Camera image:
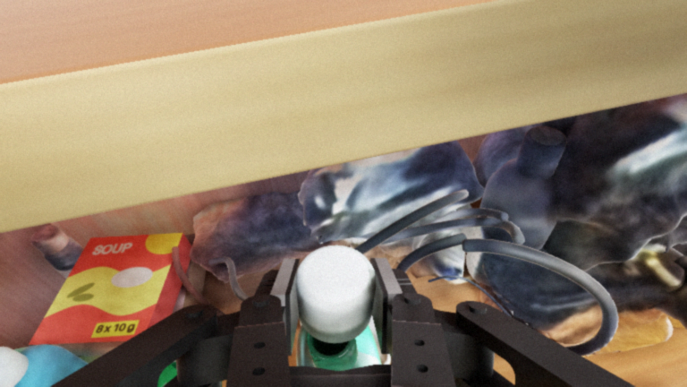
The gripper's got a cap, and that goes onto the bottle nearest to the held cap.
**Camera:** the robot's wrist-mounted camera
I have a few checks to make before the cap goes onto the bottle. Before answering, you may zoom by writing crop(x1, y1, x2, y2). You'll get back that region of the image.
crop(260, 247, 400, 387)
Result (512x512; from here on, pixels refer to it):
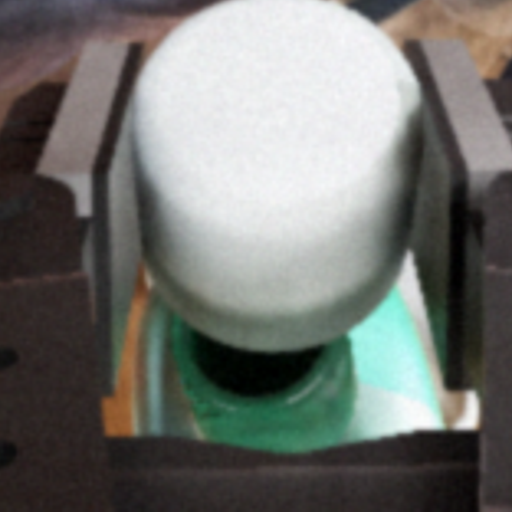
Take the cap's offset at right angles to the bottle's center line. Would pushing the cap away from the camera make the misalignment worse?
Yes
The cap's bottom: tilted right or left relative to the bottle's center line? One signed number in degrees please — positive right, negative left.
-7
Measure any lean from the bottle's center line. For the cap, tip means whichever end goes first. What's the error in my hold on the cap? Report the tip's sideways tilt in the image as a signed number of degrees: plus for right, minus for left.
-7°
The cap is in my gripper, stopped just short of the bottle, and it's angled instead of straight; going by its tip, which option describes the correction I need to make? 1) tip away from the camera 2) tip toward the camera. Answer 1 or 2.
1
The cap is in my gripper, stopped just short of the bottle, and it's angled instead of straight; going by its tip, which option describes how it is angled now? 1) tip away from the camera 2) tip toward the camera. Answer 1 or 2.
2
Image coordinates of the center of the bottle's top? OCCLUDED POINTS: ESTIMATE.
x=257, y=323
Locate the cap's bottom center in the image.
x=275, y=220
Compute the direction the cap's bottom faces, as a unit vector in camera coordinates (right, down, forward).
[-0.03, 0.75, 0.66]
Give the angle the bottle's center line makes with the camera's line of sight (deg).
24
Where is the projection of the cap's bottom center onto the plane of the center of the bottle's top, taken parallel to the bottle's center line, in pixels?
x=292, y=307
